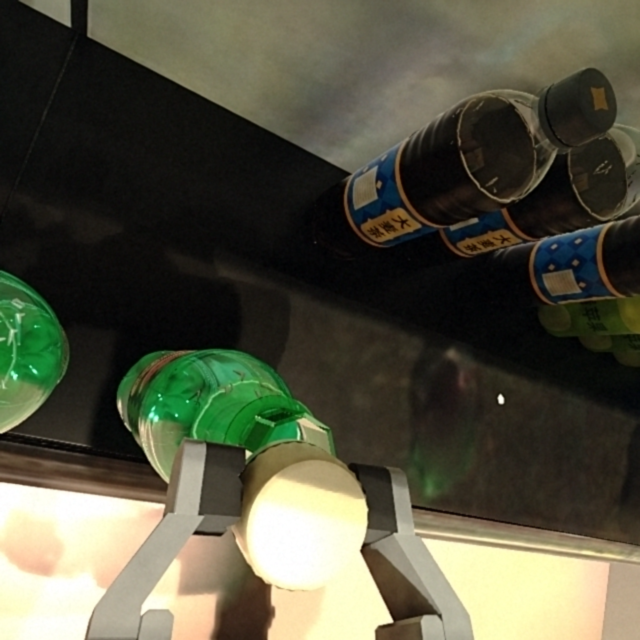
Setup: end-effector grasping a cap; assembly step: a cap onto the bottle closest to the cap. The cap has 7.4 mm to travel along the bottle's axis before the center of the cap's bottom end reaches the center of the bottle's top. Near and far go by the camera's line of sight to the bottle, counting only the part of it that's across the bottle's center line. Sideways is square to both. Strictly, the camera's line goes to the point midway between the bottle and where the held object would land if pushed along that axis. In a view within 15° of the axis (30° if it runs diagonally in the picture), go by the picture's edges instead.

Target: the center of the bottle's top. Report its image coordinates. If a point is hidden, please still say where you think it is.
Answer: (297, 458)

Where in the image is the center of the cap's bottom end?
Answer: (286, 498)

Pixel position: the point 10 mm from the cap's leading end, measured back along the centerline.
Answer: (298, 511)

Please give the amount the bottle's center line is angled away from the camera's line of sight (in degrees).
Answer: 27.1

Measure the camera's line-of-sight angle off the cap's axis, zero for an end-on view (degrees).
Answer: 23.7

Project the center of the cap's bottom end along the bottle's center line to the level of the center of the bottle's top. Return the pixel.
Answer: (275, 491)

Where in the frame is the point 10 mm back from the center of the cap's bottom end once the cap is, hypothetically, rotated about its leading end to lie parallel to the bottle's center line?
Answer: (302, 510)

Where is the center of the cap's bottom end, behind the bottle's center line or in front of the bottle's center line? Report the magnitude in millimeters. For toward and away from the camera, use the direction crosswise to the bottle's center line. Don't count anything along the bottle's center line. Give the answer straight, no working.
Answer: 1 mm in front

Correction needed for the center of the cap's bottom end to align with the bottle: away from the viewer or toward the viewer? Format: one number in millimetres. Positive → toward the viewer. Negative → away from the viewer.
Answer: -1

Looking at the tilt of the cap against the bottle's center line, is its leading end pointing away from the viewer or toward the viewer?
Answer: Away

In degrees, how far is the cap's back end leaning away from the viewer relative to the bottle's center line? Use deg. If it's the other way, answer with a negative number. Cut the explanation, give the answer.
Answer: -5.4

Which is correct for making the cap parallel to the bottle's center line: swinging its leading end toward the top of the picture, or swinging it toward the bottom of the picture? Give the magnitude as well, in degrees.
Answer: 4.7 deg down
